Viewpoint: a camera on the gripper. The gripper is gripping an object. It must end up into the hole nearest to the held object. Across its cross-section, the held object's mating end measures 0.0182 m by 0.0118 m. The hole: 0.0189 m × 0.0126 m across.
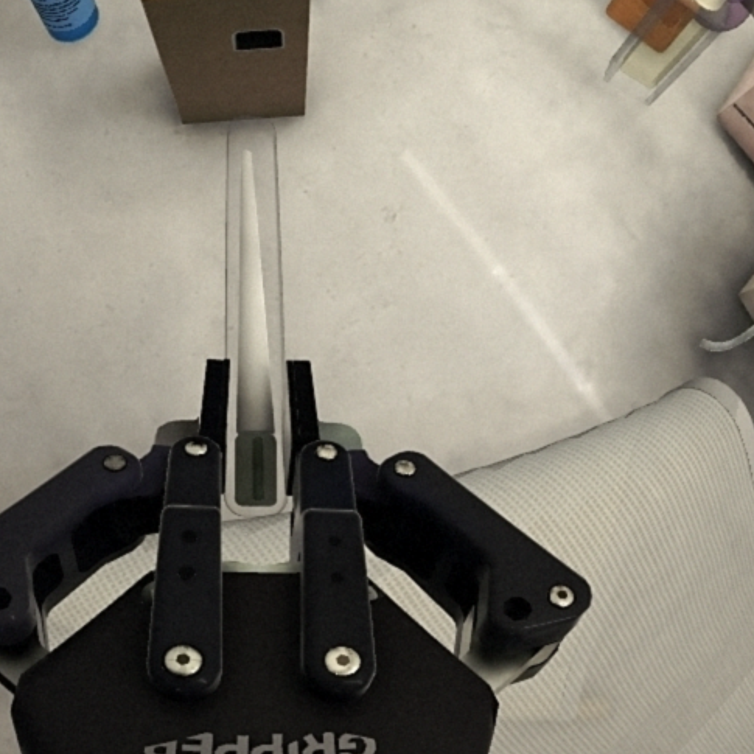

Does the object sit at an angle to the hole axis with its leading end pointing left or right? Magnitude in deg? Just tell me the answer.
1 degree right
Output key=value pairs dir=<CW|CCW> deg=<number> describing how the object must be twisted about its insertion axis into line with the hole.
dir=CCW deg=10
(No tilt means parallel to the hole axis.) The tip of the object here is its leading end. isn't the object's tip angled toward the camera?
no
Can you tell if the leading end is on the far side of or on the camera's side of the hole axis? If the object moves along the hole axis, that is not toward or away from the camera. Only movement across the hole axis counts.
Far side
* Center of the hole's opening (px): (258, 40)
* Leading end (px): (250, 122)
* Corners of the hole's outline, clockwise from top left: (233, 32), (282, 29), (282, 47), (235, 50)
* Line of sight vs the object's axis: 52 degrees
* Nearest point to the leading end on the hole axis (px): (263, 111)
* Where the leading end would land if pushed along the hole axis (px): (246, 52)
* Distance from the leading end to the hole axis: 10 mm
